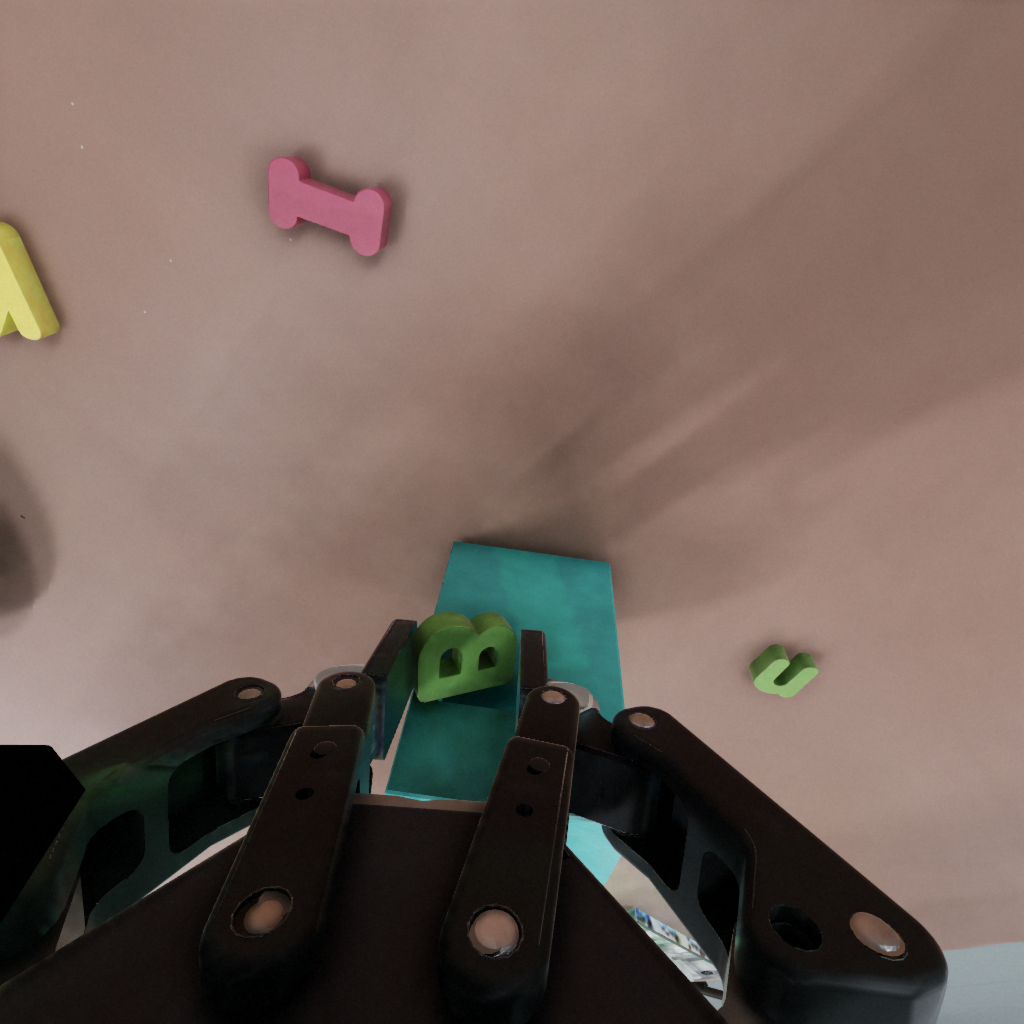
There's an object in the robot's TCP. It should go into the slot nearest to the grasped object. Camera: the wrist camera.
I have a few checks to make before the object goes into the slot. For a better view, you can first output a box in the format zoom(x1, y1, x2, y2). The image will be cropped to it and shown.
zoom(290, 530, 580, 820)
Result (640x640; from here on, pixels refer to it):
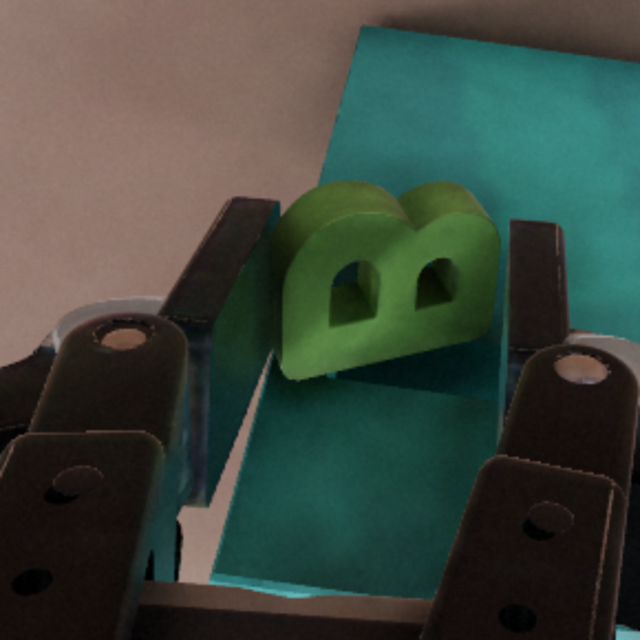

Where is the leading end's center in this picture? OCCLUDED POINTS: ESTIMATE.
x=380, y=341

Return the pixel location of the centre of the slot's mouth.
x=444, y=364

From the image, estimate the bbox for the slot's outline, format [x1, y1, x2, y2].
[326, 322, 557, 409]

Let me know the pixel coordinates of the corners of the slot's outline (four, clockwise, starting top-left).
x=338, y=322, x=557, y=353, x=555, y=409, x=326, y=377

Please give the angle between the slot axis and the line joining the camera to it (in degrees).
34

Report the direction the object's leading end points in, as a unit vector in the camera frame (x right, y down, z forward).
[-0.11, 0.92, 0.37]

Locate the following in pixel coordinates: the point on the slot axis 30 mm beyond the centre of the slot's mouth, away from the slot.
x=464, y=225

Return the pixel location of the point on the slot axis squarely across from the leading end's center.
x=446, y=349

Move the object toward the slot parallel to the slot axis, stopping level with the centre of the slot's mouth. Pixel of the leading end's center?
x=378, y=356

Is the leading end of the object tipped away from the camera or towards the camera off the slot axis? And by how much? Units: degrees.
15 degrees towards

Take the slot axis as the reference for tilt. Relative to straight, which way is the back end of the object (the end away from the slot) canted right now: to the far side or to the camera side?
Far side

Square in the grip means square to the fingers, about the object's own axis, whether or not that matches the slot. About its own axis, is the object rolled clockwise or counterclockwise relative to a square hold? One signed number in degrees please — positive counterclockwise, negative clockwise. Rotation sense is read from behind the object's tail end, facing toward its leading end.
27

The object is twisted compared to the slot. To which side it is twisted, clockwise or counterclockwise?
Counterclockwise

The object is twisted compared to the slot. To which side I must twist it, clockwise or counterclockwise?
Clockwise
